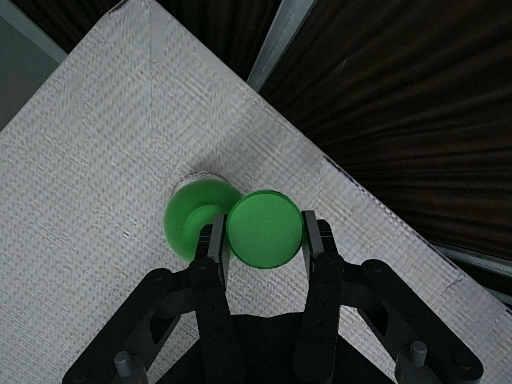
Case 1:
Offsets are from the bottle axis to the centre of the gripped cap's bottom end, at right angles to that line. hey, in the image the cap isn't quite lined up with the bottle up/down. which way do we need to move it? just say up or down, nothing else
down

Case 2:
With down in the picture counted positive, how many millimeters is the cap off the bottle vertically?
-7 mm

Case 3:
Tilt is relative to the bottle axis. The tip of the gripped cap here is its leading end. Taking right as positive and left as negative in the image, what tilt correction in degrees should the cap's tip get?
-9°

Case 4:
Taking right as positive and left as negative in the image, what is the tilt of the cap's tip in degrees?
9°

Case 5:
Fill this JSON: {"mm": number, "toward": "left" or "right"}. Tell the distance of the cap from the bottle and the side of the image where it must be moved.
{"mm": 29, "toward": "left"}

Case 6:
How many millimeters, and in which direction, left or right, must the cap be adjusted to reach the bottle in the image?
29 mm, left
